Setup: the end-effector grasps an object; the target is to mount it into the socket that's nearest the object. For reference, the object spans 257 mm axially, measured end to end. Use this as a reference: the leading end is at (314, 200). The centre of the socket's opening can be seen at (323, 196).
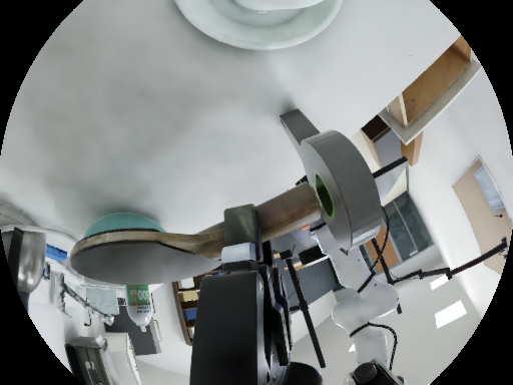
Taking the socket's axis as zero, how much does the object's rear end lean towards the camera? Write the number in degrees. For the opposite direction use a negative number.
1

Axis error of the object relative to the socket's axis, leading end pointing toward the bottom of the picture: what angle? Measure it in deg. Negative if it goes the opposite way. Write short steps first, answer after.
Leading end at (314, 200)
50 mm back along its center line: (252, 227)
If it were straight, that would be at (252, 225)
The difference has a component of 2.1 px toward the bottom of the picture
At about 1.33 px/mm, that's 2.1 / 1.33 = 1.6 mm
Its rear end leans asin(1.6 / 50) = 2° that way, so its leading end points toward the top of the picture
=> -2

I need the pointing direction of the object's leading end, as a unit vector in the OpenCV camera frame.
[0.91, -0.41, -0.10]

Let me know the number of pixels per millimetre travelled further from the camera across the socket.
0.3

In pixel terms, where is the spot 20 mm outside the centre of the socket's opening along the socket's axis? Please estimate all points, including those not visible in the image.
(297, 207)

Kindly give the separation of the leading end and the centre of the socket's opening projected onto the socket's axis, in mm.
6.3 mm

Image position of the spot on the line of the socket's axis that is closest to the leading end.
(315, 199)

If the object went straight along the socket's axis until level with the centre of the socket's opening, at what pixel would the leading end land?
(322, 196)

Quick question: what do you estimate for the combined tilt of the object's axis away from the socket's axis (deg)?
2 deg
